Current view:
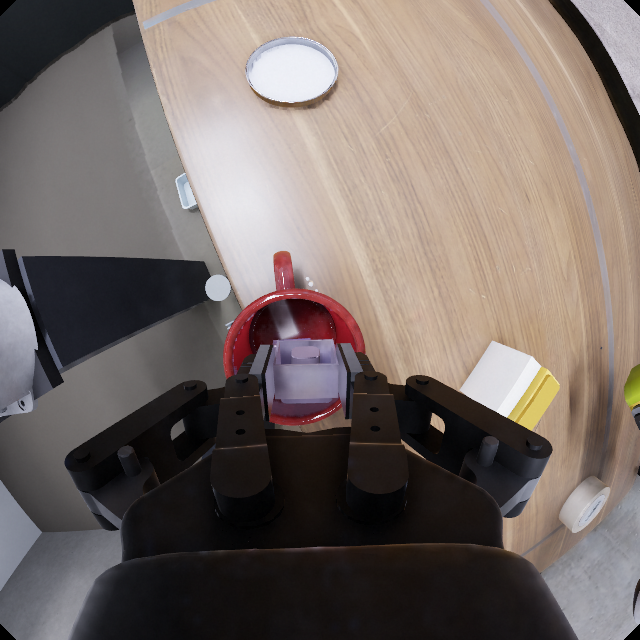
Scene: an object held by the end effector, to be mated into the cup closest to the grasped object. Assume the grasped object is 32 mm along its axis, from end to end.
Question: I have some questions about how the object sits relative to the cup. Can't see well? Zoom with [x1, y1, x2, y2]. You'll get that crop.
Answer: [150, 190, 460, 500]
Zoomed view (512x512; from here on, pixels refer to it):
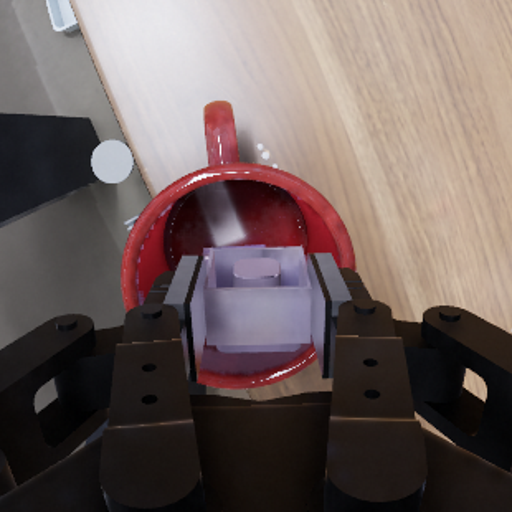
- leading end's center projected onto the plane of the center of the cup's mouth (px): (254, 261)
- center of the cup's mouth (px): (239, 284)
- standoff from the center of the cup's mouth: 15 mm
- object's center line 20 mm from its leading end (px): (257, 299)
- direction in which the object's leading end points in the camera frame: [-0.05, -0.31, 0.95]
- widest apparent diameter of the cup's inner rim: 211 px
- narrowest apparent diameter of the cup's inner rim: 200 px
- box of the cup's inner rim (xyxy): [133, 178, 344, 378]
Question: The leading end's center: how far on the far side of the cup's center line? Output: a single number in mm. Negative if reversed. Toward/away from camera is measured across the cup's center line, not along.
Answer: -8
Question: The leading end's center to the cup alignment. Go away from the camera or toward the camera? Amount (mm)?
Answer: 8 mm away
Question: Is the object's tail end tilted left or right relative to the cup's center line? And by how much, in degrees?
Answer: 4° left
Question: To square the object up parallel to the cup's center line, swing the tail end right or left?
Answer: right
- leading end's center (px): (257, 272)
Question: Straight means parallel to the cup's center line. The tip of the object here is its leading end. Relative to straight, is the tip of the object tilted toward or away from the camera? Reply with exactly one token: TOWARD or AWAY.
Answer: TOWARD
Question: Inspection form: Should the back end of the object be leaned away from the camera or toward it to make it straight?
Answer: The back end should be leaned 8° toward the camera.
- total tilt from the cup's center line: 9°
